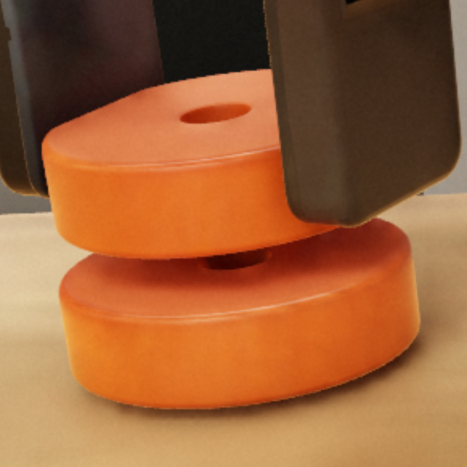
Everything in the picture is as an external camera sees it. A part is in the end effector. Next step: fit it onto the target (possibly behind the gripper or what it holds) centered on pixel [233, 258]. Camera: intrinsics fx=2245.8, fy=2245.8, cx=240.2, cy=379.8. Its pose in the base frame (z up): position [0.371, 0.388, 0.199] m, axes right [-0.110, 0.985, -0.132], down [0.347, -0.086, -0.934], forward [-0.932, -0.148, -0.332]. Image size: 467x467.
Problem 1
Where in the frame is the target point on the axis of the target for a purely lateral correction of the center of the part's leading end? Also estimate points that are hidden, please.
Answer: [227, 217]

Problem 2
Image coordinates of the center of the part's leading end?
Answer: [230, 206]

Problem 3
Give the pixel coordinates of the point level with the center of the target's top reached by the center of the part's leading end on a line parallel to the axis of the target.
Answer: [236, 246]

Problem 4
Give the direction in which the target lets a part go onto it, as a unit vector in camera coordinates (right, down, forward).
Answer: [0.13, 0.93, 0.33]

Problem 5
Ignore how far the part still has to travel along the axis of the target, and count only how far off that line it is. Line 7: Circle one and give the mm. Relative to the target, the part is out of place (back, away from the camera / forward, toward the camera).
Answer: Back, away from the camera, 4.3 mm

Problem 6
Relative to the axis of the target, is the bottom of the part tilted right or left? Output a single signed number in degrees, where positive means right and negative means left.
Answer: 1

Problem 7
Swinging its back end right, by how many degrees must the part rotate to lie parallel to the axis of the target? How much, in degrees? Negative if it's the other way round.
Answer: 1

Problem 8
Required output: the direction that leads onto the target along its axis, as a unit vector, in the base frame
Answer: [0.00, 0.00, -1.00]

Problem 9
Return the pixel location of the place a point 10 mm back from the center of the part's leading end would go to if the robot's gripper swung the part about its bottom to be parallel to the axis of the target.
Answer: [218, 113]

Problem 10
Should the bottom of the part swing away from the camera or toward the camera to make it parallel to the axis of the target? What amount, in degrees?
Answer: Toward, 1 degree

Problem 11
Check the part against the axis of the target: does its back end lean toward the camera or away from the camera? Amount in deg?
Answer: Toward, 1 degree

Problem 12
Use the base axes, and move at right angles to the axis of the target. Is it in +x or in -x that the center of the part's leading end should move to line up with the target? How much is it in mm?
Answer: +x, 4.3 mm

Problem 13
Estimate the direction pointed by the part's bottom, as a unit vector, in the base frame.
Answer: [-0.02, 0.01, -1.00]

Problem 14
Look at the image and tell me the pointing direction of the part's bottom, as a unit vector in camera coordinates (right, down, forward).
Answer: [0.14, 0.93, 0.35]

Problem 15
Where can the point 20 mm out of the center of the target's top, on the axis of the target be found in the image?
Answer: [207, 69]

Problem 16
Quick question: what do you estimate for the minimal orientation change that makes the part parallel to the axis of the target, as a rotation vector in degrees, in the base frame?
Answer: [-1, -1, 0]
